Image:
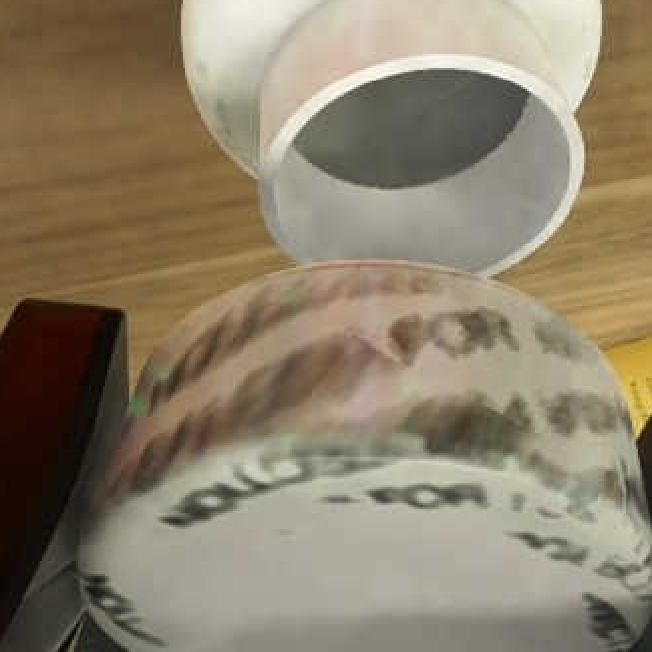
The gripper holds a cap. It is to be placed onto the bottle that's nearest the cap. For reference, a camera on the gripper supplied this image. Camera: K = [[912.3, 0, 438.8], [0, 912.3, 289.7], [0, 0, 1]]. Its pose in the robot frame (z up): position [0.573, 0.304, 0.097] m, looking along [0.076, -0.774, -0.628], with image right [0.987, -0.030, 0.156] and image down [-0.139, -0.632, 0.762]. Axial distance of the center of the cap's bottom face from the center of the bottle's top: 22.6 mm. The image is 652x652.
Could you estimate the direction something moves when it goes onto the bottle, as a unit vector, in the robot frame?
[0.00, 0.00, -1.00]
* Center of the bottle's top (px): (425, 192)
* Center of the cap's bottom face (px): (387, 421)

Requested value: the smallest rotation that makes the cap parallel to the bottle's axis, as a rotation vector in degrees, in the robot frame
[6, 10, 0]

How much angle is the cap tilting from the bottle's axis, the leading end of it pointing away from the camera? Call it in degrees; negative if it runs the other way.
6.3

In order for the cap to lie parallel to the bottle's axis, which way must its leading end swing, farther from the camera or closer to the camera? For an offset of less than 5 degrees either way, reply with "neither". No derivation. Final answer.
Closer

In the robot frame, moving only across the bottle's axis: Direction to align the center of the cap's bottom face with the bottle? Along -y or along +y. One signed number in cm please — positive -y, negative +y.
-0.29

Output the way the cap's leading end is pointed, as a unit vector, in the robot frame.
[0.17, -0.10, -0.98]
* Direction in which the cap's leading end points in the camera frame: [0.02, -0.71, 0.71]

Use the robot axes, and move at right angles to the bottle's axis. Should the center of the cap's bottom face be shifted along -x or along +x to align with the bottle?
+x
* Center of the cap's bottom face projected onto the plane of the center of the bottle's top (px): (359, 222)

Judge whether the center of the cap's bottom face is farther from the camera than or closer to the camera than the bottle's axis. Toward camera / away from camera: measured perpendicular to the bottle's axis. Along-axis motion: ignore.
Farther

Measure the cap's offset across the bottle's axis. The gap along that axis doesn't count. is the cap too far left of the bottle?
yes

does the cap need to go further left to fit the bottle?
no

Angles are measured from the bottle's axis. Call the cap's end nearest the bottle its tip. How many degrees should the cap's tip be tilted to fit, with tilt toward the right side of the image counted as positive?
-9.3°

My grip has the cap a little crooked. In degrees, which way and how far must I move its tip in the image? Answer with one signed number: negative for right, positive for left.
9.3°
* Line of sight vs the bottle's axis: 44.9 degrees
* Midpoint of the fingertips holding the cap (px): (383, 410)
